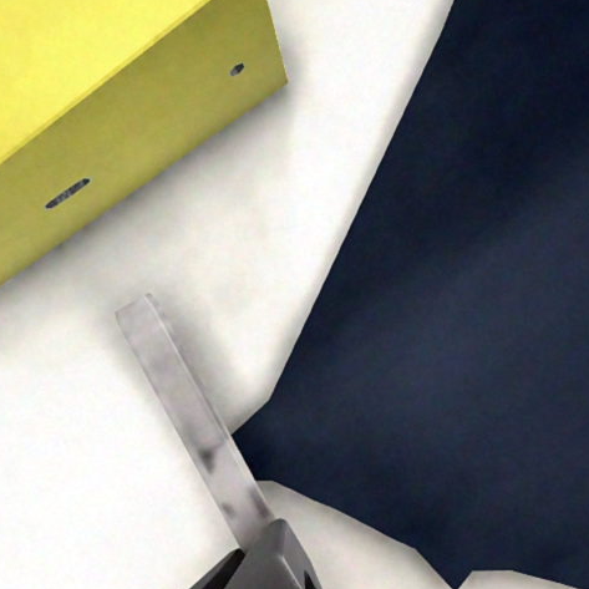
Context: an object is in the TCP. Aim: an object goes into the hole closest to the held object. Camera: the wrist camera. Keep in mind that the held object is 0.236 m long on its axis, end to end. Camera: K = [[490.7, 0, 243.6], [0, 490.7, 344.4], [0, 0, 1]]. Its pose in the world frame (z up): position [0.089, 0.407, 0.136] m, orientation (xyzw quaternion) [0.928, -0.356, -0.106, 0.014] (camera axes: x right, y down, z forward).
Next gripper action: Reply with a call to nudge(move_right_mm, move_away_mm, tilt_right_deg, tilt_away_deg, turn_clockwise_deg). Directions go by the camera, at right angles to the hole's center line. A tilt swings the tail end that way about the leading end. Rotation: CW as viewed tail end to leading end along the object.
nudge(-0.3, 3.1, 1, -3, 0)
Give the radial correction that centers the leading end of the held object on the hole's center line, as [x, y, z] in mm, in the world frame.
[-1.4, 0.3, -2.8]
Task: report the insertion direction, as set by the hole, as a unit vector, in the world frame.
[0.21, 0.98, 0.00]
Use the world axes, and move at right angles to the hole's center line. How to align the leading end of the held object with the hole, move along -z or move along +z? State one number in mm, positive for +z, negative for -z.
-2.8
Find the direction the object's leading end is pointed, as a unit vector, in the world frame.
[0.25, 0.97, 0.04]
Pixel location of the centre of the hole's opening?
(67, 193)
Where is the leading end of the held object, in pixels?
(132, 302)
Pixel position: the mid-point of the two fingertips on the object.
(269, 554)
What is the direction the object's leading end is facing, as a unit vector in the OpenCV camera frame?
[-0.47, -0.88, -0.04]
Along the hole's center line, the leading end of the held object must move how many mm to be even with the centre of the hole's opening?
31.6 mm
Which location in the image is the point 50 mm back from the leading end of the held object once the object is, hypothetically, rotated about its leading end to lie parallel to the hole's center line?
(237, 485)
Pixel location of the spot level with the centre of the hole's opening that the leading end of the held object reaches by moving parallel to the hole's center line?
(65, 188)
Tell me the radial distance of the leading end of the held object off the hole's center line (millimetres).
3.1 mm
